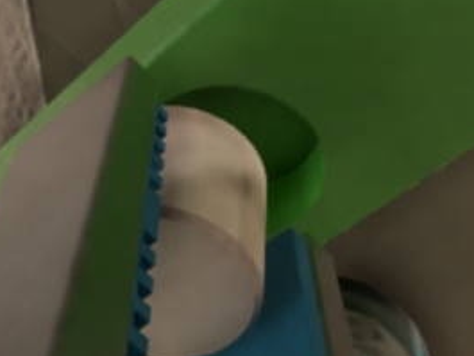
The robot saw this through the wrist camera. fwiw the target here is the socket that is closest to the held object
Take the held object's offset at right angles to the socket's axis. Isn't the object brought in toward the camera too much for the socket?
Yes
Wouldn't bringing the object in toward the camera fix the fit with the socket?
No
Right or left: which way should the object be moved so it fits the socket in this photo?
right
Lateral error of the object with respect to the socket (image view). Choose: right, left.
Left
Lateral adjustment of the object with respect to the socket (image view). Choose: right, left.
Right
